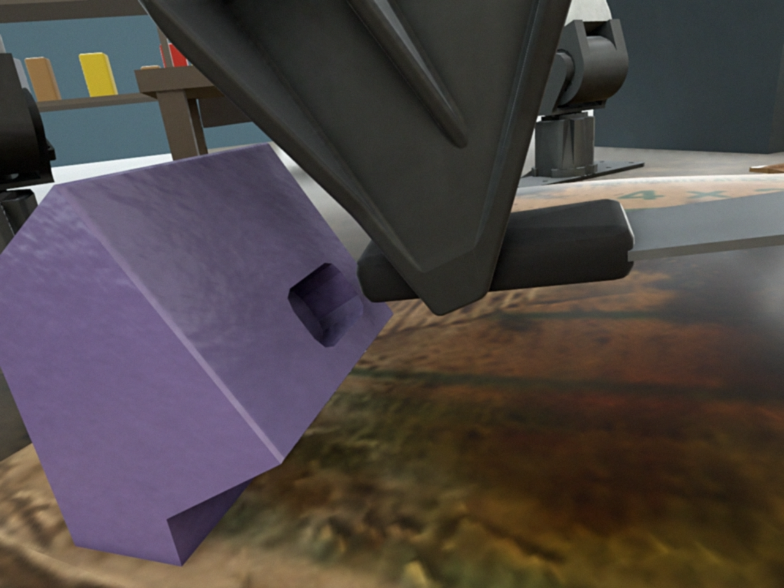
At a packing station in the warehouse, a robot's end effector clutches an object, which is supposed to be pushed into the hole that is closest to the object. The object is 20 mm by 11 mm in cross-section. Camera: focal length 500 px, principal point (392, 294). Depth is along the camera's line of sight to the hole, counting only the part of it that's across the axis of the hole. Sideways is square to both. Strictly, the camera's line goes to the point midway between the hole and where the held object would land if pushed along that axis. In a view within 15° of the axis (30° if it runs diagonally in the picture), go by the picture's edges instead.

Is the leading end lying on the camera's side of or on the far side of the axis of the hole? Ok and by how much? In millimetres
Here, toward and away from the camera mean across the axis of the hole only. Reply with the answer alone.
8.8 mm to the far side
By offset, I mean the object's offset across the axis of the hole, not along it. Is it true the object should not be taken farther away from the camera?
Yes
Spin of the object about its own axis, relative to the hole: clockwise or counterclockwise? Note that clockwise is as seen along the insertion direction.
Counterclockwise
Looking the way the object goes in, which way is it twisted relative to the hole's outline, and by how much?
Counterclockwise, 10°
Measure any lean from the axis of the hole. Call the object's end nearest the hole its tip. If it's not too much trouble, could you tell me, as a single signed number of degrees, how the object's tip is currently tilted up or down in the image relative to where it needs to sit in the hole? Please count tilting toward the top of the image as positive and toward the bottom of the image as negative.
+25°
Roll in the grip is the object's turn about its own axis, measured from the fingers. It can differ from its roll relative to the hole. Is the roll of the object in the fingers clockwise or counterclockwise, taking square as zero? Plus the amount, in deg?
1° counterclockwise
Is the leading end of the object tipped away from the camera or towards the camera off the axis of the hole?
Towards
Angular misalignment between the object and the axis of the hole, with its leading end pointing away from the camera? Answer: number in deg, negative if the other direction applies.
-4
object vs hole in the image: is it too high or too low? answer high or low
high
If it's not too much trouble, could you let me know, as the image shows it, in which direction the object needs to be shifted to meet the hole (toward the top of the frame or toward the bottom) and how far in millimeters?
Toward the bottom of the frame, 1.8 mm
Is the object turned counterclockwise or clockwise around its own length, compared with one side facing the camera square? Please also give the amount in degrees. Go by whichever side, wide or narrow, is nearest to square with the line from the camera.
26° counterclockwise
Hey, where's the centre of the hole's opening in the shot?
(329, 302)
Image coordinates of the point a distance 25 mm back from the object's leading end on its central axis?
(473, 254)
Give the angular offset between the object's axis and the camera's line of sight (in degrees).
68
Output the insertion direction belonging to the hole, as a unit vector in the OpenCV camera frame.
[-0.75, 0.47, 0.46]
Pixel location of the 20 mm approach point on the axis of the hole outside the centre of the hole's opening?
(395, 257)
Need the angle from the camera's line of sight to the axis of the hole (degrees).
56
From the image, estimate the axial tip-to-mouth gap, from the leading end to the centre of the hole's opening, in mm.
8.4
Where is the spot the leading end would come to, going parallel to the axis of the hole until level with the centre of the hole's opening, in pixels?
(341, 284)
